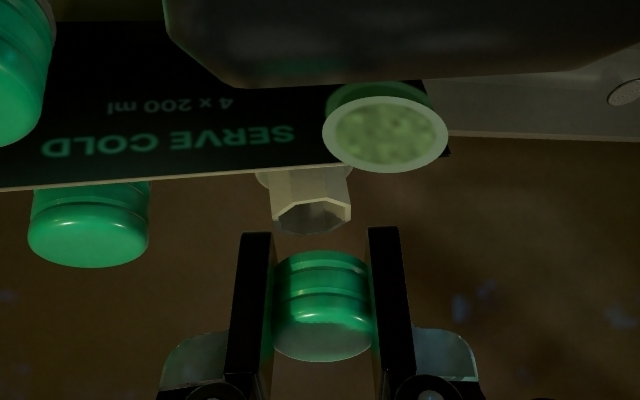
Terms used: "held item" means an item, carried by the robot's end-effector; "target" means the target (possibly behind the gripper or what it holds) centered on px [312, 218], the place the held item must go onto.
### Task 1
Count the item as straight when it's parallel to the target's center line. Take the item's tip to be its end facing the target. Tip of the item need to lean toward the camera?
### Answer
Yes
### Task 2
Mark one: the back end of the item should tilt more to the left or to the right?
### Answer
right
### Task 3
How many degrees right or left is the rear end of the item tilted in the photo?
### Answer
6.1° left.
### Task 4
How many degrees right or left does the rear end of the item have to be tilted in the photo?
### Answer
6.1° right.
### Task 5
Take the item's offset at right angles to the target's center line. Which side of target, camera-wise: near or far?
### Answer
Far.
